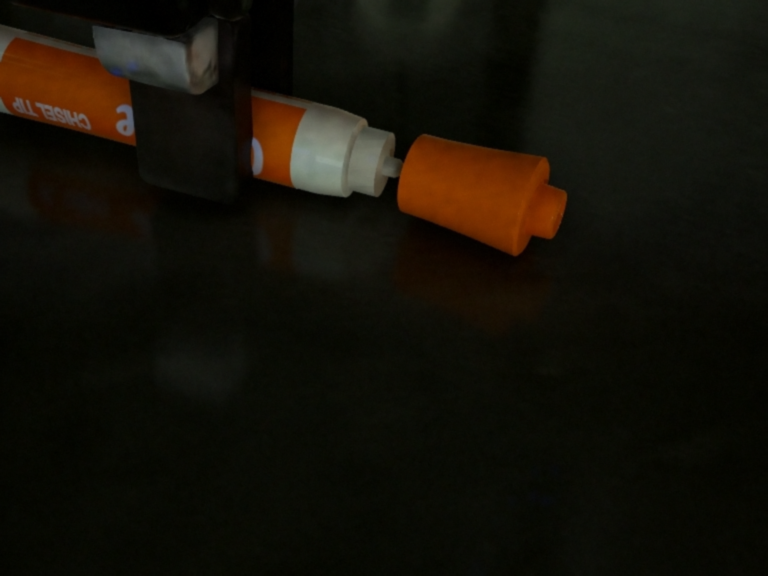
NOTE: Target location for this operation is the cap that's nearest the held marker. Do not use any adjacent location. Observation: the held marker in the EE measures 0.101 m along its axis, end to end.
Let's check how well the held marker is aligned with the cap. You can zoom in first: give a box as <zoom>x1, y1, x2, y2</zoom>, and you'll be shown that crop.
<zoom>240, 70, 470, 300</zoom>
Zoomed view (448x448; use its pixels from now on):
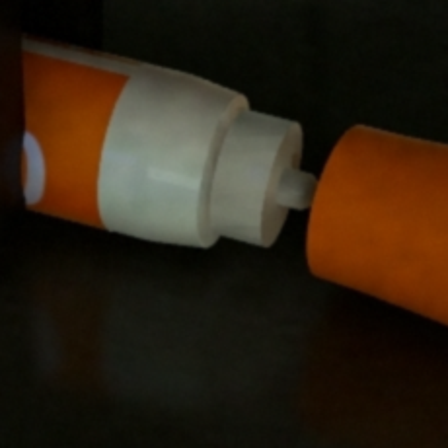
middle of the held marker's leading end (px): (319, 195)
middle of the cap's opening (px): (339, 201)
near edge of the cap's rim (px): (317, 195)
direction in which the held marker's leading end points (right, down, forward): [0.95, 0.27, -0.19]
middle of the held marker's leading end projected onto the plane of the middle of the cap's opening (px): (339, 201)
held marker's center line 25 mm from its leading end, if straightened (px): (100, 131)
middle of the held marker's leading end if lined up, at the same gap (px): (319, 195)

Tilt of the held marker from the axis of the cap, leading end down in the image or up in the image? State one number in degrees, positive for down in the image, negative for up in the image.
-2

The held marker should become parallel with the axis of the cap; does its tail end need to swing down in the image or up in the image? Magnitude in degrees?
up, 2°

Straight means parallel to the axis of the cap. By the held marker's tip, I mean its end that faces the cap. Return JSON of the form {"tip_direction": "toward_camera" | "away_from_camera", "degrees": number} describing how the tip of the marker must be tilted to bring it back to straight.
{"tip_direction": "toward_camera", "degrees": 8}

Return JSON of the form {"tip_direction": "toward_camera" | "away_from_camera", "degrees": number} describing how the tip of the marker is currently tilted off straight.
{"tip_direction": "away_from_camera", "degrees": 8}
